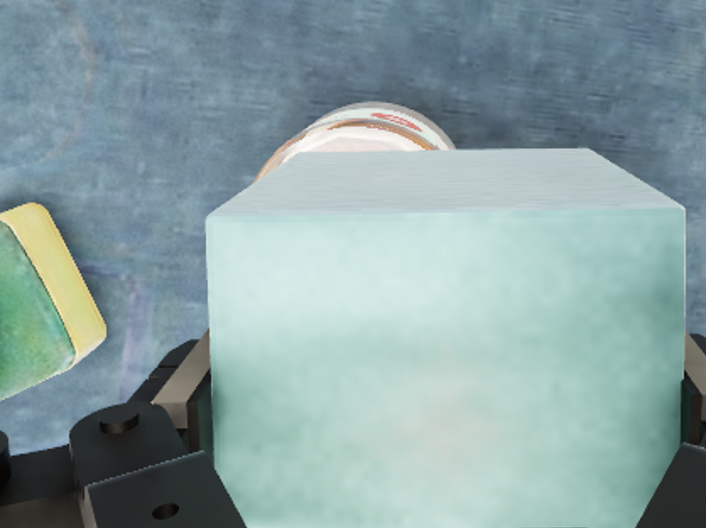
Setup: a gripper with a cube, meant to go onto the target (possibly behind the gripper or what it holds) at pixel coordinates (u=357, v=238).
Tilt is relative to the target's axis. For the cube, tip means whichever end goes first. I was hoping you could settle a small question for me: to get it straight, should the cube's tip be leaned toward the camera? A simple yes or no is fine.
Yes
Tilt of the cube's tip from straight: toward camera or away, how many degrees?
Away, 5°
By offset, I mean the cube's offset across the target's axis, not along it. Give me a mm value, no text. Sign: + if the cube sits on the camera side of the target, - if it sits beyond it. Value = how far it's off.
20.3
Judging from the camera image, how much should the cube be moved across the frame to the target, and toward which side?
28.1 mm toward the left
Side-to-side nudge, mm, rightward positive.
-28.1 mm
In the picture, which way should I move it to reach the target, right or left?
left
